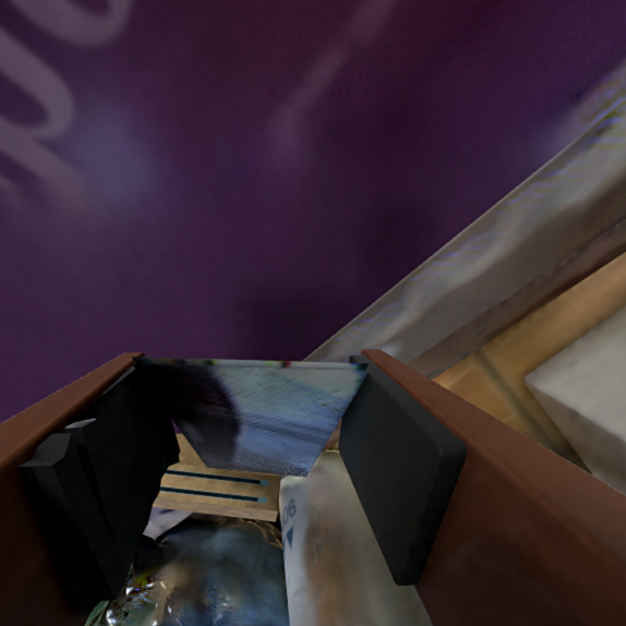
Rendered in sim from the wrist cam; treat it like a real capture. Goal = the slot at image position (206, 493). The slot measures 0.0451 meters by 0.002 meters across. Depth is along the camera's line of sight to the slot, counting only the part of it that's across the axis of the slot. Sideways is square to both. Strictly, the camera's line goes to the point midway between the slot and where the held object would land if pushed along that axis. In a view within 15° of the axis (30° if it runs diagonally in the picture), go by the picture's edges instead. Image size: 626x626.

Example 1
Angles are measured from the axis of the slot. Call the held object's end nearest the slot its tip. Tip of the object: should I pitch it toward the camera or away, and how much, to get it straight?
Toward, 5°
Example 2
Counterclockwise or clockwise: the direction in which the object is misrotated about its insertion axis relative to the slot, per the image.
counterclockwise
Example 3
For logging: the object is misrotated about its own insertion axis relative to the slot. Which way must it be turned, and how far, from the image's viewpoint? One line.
clockwise 2 degrees
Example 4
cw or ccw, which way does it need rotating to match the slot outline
cw
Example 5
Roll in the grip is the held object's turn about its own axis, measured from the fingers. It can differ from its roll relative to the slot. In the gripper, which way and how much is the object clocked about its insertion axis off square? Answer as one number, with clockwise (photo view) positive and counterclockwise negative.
7°
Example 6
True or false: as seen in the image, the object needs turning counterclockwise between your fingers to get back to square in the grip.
True
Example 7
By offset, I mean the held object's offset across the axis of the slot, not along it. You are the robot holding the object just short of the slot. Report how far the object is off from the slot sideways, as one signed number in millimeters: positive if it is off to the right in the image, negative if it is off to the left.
+23.5 mm
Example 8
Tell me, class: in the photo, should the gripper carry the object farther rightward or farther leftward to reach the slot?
It should carry it farther leftward.
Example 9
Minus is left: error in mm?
23.5 mm
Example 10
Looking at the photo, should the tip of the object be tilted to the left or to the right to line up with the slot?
To the left.
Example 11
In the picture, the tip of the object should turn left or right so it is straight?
left
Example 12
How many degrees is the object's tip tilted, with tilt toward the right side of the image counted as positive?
2°
